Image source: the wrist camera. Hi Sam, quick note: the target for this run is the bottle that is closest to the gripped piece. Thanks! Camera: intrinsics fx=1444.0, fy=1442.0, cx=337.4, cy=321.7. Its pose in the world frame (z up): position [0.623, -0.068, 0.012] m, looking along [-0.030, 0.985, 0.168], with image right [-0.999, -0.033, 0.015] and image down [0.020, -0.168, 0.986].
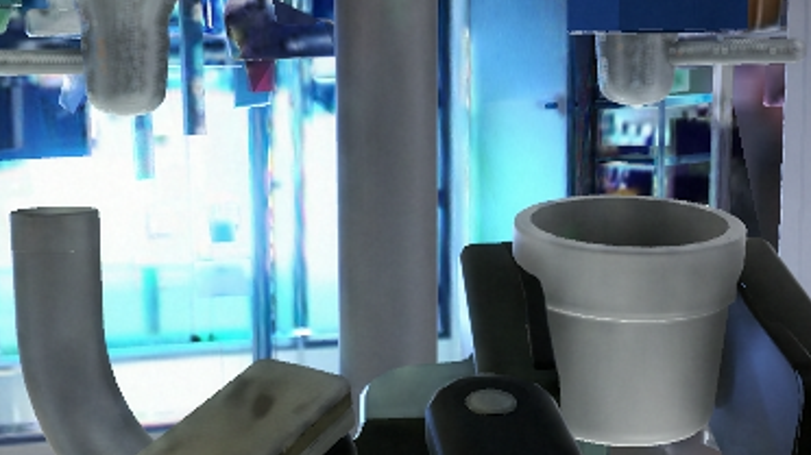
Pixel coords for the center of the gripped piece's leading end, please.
(628, 220)
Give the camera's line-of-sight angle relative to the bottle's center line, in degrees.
88.5
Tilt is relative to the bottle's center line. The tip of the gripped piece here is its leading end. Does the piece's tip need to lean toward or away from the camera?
It needs to lean away from the camera.
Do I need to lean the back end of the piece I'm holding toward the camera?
Yes.
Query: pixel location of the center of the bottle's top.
(655, 32)
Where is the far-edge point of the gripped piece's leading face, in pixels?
(630, 194)
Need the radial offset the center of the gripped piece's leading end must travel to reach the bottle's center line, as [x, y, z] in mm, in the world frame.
[-3.0, 1.6, 0.0]
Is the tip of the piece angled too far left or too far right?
Too far right
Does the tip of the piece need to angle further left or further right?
Further left
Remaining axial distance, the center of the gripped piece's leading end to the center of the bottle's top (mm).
20.5 mm
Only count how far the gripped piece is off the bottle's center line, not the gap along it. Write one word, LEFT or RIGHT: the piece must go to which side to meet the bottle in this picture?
RIGHT
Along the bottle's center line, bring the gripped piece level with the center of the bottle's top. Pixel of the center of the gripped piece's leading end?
(632, 32)
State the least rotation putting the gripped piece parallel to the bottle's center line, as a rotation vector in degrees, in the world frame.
[9, 0, 0]
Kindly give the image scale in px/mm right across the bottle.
9.3
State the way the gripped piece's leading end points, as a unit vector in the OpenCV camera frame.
[-0.01, -0.95, -0.32]
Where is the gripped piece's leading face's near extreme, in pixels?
(626, 251)
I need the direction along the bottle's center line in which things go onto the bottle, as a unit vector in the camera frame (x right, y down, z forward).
[-0.01, -0.99, -0.17]
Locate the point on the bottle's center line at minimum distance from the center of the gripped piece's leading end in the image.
(651, 219)
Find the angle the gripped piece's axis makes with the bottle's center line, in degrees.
9.0
